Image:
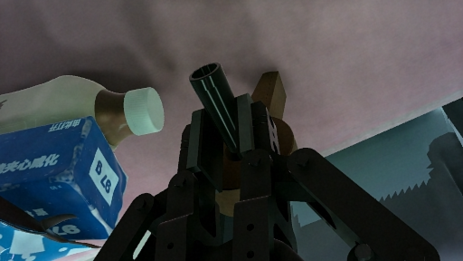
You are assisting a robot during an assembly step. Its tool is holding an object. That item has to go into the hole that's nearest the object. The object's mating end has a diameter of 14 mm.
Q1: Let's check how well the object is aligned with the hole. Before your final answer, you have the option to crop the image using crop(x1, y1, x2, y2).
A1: crop(150, 30, 330, 210)
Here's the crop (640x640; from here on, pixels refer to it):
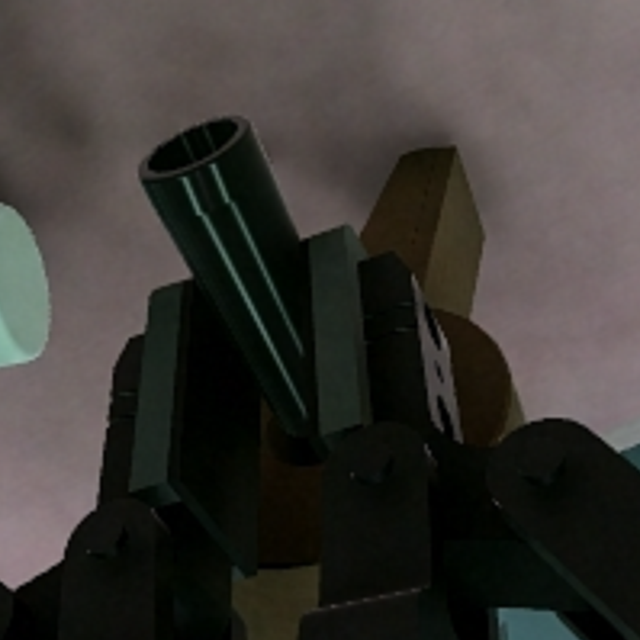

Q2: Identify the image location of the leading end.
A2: (320, 408)

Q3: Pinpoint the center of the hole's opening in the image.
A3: (323, 421)

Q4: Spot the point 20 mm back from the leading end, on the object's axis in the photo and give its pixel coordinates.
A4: (265, 295)

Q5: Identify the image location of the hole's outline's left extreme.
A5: (265, 447)

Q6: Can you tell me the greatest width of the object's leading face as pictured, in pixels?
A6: 90

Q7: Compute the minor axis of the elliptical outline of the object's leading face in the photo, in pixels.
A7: 47

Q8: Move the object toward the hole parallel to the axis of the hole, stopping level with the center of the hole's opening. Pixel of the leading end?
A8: (349, 471)

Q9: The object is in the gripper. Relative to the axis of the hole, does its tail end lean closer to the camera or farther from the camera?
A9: Farther

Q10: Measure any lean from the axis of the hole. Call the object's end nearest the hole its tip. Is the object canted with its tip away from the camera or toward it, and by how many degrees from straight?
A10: Tip toward the camera, 5.5°

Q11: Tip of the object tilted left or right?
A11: Right

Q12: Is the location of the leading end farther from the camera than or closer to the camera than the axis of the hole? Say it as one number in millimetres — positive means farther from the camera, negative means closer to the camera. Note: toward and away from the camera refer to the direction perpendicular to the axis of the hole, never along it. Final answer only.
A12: -14

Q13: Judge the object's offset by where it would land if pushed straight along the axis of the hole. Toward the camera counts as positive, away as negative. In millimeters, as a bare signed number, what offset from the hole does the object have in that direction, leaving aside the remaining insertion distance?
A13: 14
